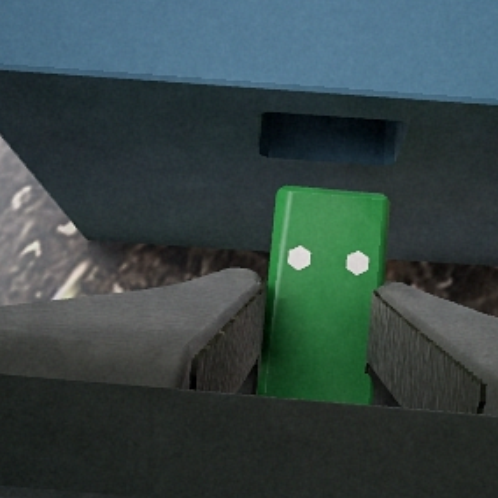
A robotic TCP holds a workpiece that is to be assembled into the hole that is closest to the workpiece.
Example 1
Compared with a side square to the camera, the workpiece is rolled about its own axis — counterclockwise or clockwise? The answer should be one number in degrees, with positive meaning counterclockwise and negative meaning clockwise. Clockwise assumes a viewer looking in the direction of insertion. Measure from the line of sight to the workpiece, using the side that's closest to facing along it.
-1
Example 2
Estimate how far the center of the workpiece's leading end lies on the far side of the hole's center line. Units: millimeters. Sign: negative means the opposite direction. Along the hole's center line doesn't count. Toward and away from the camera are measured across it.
-3.1
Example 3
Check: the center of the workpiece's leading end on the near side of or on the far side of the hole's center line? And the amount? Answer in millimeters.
3.1 mm to the near side
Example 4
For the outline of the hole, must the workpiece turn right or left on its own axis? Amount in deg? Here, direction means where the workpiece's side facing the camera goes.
1° right
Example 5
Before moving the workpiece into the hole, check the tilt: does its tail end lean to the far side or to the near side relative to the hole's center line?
far side
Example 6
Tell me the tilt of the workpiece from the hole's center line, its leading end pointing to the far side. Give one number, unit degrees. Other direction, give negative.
-2
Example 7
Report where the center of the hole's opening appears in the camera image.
(330, 140)
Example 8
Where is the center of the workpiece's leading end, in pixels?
(331, 200)
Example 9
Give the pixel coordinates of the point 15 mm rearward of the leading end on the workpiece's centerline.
(322, 317)
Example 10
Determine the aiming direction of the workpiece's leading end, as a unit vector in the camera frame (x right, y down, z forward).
[0.08, -0.97, 0.25]
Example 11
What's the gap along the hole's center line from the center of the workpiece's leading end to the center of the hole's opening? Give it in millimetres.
9.2 mm
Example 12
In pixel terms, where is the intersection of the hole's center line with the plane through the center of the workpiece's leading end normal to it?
(326, 206)
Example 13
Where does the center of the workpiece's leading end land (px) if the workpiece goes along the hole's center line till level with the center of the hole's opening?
(335, 133)
